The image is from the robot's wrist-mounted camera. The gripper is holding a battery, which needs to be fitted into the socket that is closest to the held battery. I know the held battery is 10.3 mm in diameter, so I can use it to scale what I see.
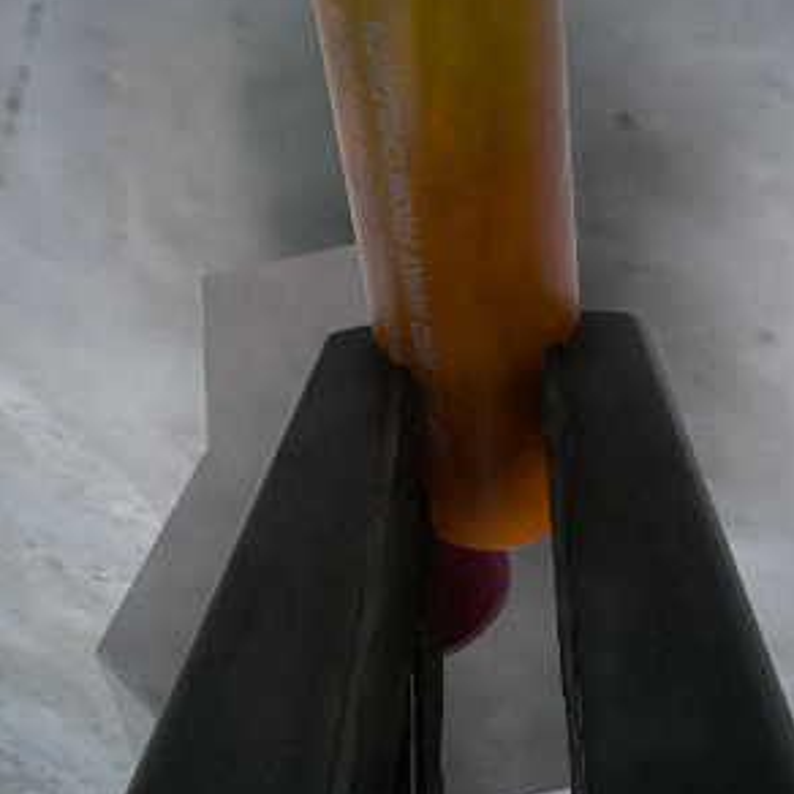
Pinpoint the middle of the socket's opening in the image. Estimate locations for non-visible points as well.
[407, 579]
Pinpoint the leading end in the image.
[496, 489]
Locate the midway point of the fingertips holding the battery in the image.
[489, 430]
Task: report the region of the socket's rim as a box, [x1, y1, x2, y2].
[312, 505, 502, 658]
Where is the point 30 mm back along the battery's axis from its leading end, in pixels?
[449, 91]
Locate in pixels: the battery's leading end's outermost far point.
[483, 418]
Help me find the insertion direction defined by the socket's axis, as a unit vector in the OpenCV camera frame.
[0.11, 0.69, 0.71]
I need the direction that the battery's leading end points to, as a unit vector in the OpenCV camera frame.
[0.10, 0.63, 0.77]
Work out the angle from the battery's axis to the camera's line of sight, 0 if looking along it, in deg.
36°
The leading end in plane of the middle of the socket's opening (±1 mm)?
no
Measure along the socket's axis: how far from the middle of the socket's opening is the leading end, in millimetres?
12 mm
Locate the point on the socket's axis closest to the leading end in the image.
[383, 451]
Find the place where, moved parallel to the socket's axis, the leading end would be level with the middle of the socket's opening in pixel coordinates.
[512, 618]
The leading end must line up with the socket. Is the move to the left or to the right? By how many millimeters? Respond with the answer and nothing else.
left, 6 mm
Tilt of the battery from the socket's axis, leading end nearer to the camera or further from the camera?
further
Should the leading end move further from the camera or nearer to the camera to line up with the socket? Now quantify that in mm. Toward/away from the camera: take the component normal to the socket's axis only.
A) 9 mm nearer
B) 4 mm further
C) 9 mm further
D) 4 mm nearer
B
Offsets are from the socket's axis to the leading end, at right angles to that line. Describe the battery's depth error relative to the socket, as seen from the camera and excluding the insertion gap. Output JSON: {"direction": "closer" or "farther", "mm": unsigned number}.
{"direction": "closer", "mm": 4}
